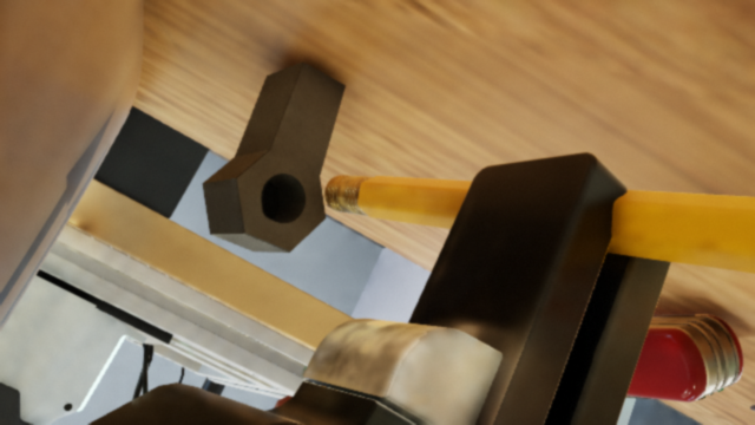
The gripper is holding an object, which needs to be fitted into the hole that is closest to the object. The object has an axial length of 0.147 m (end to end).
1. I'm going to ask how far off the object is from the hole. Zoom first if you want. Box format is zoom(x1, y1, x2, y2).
zoom(220, 130, 450, 360)
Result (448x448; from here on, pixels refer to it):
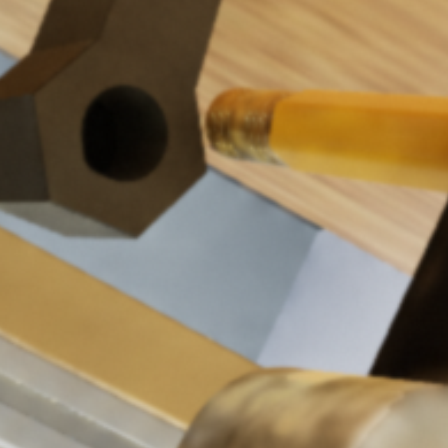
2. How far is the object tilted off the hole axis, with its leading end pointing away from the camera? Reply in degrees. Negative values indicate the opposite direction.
3.8
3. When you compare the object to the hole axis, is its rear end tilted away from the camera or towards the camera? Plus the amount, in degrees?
Towards, 3.8 deg
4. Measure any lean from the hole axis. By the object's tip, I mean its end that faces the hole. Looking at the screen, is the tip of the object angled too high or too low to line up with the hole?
Too high
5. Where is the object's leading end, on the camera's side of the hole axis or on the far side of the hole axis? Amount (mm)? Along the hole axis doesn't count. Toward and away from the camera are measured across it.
Far side, 5 mm
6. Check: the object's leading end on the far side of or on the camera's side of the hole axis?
Far side
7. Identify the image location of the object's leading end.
(235, 124)
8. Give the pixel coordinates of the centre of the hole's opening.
(123, 134)
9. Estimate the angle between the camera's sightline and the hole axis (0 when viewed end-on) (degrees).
27.5 deg
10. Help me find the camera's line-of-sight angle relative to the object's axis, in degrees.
28.2 deg
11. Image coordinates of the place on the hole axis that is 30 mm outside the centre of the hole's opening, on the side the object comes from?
(275, 119)
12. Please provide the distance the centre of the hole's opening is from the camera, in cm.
16.9 cm
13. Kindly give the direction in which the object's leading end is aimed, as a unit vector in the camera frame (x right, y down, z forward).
[-0.51, -0.07, 0.86]
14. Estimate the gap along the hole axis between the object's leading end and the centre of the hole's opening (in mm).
15 mm
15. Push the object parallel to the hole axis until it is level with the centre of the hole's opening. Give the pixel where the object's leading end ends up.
(164, 131)
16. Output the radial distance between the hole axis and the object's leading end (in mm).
5 mm
